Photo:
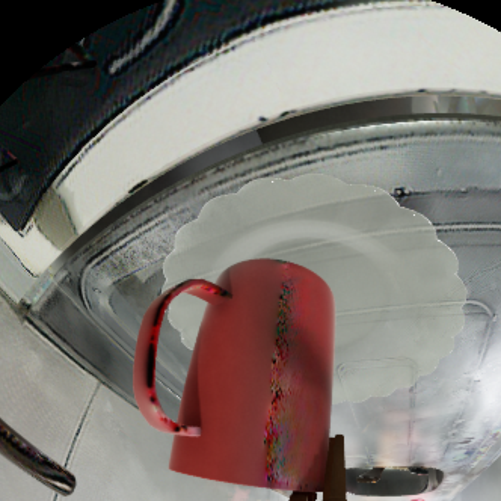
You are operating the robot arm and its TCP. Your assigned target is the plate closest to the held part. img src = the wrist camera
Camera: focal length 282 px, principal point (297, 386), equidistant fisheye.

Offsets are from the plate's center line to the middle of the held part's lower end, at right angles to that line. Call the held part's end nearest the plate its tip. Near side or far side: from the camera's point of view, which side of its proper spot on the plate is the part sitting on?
Near side

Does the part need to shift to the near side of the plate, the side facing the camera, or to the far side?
far

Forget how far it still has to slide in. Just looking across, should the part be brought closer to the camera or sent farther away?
farther away

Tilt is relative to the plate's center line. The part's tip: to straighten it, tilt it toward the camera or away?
Away, by 11°.

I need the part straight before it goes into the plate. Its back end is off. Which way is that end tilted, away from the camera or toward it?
Away from the camera.

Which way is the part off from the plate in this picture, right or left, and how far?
Left, 26.7 mm

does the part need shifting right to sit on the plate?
yes

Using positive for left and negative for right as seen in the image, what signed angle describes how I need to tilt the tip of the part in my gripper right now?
-2°
